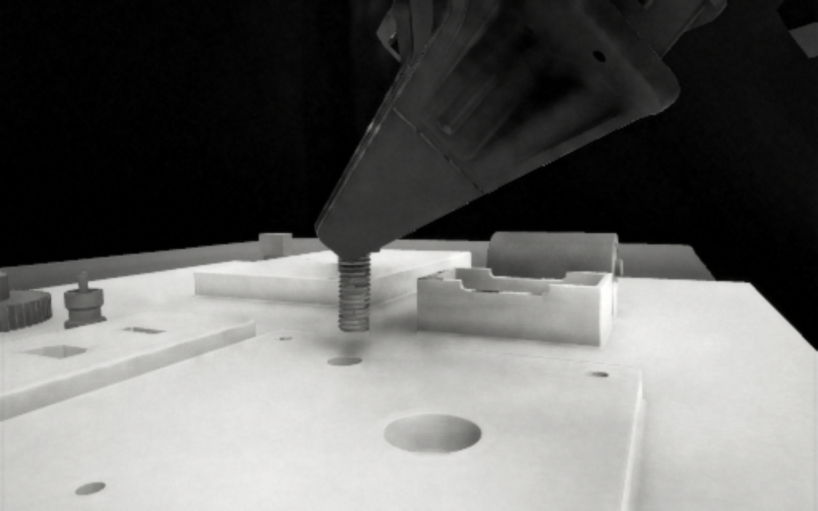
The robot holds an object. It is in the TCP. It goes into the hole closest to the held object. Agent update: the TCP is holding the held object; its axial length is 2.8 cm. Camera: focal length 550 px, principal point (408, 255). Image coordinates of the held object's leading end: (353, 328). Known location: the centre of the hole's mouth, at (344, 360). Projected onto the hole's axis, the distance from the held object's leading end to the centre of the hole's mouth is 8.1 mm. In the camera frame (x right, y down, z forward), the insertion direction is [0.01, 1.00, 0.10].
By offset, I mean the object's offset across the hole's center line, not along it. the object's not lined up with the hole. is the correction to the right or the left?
to the left

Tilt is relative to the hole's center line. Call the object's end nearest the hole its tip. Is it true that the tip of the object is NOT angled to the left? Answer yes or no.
no

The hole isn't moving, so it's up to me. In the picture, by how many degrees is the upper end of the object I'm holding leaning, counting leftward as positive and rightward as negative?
-2°

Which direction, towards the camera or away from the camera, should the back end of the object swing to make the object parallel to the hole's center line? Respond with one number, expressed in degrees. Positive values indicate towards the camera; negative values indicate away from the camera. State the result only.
-1

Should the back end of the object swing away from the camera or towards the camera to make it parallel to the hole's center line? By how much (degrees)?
1° away

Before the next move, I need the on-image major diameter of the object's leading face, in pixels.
32

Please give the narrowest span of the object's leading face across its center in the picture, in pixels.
8

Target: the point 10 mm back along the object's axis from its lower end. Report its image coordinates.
(354, 290)

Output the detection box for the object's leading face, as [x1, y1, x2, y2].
[337, 324, 369, 332]

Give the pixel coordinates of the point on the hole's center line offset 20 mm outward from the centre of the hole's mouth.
(342, 283)

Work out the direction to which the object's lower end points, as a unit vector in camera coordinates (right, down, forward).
[-0.03, 0.99, 0.12]

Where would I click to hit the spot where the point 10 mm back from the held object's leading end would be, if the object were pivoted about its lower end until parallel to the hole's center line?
(352, 290)

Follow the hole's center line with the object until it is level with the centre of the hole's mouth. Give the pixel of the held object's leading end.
(354, 359)

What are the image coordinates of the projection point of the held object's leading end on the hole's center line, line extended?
(343, 329)

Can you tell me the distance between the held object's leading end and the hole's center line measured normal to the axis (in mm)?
2.6
